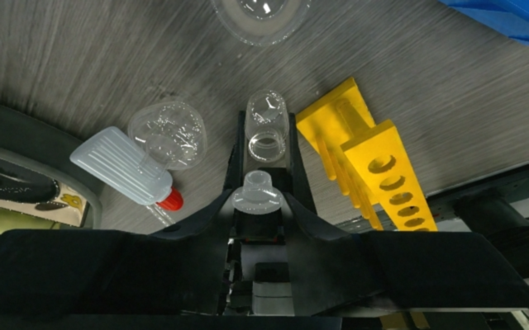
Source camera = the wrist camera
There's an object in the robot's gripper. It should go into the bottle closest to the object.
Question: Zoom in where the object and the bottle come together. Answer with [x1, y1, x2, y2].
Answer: [200, 130, 300, 230]
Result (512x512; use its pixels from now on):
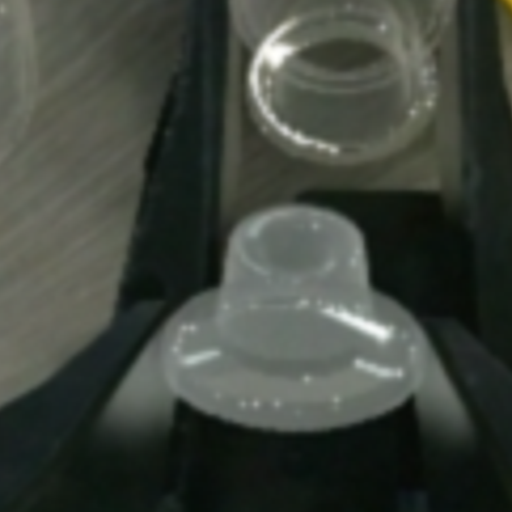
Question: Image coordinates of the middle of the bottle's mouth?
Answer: (342, 97)
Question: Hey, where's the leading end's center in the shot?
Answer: (296, 246)
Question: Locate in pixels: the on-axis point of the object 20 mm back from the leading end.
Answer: (293, 357)
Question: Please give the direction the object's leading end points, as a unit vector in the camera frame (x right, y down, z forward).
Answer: [0.00, -0.76, 0.66]
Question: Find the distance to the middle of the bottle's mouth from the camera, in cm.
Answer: 16.3 cm
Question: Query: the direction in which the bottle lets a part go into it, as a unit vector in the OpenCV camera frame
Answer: [0.00, -0.69, 0.72]
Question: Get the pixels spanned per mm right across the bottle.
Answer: 5.8
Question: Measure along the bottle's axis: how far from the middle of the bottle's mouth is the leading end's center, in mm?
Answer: 25.7 mm
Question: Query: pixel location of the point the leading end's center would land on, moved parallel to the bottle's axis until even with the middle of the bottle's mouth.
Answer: (301, 139)
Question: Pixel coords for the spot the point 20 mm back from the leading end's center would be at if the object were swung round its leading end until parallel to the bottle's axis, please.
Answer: (292, 350)
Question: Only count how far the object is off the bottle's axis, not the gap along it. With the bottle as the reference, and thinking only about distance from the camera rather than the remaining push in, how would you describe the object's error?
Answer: Further from the camera than the target
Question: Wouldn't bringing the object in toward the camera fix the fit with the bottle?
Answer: Yes
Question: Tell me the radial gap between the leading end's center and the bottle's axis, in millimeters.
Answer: 12.0 mm
